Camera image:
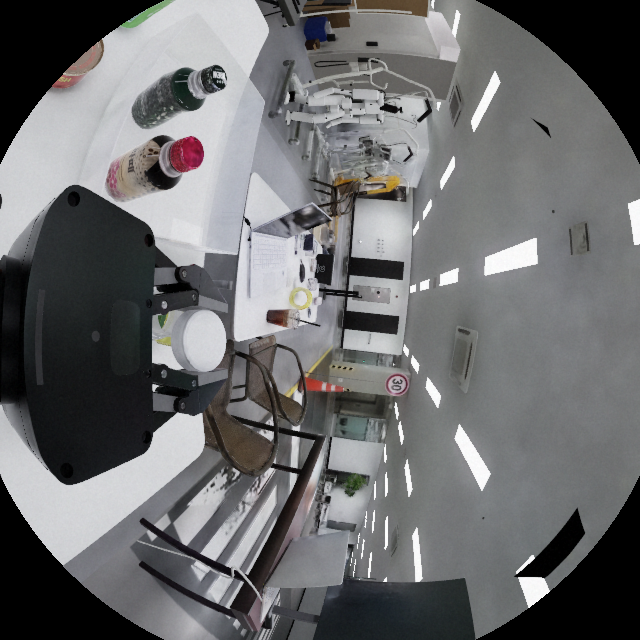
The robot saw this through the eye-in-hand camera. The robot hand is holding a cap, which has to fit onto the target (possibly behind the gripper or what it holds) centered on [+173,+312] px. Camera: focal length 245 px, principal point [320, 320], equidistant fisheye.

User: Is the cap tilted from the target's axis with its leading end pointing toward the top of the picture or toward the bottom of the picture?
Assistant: Down
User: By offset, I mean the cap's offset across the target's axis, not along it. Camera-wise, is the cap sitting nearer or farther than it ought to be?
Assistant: nearer
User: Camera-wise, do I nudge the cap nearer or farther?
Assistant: farther
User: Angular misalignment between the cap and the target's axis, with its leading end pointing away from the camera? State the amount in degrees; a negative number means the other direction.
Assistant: 8.8
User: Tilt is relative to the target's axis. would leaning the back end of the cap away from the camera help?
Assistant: yes
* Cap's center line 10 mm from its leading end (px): [204, 340]
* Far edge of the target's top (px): [189, 316]
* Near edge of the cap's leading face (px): [170, 338]
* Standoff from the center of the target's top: 25.6 mm
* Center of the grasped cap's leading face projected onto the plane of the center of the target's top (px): [168, 335]
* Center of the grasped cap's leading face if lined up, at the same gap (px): [200, 316]
